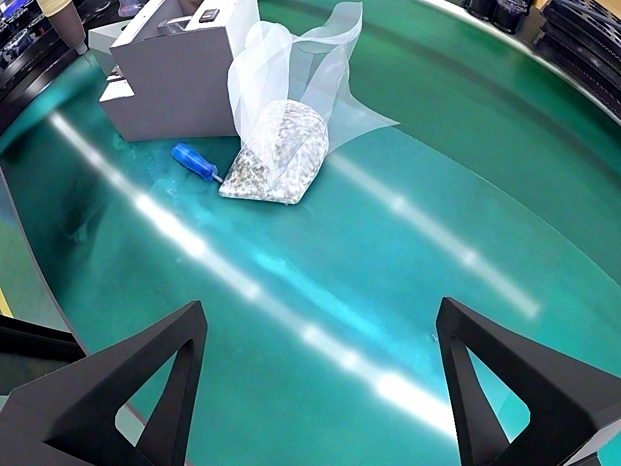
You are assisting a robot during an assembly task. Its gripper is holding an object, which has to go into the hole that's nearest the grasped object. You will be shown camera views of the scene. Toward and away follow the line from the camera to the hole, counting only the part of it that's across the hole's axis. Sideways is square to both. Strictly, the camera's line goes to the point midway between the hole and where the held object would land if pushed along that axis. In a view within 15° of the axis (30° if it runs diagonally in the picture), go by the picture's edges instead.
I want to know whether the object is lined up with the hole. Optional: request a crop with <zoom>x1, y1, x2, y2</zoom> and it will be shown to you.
<zoom>80, 0, 180, 100</zoom>
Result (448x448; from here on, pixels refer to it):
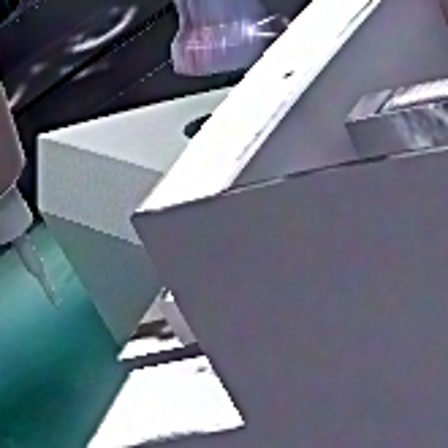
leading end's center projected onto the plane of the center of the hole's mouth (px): [257, 131]
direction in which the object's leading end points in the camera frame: [-0.12, 0.64, 0.76]
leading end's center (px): [264, 52]
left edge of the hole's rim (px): [183, 129]

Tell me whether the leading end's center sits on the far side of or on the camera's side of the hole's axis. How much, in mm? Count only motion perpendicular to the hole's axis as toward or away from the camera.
Unclear from this view: probably between 26 mm to the camera's side and 6 mm to the camera's side. A closer look or another angle would help.
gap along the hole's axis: 33 mm
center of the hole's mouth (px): [270, 124]
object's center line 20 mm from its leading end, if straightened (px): [268, 4]
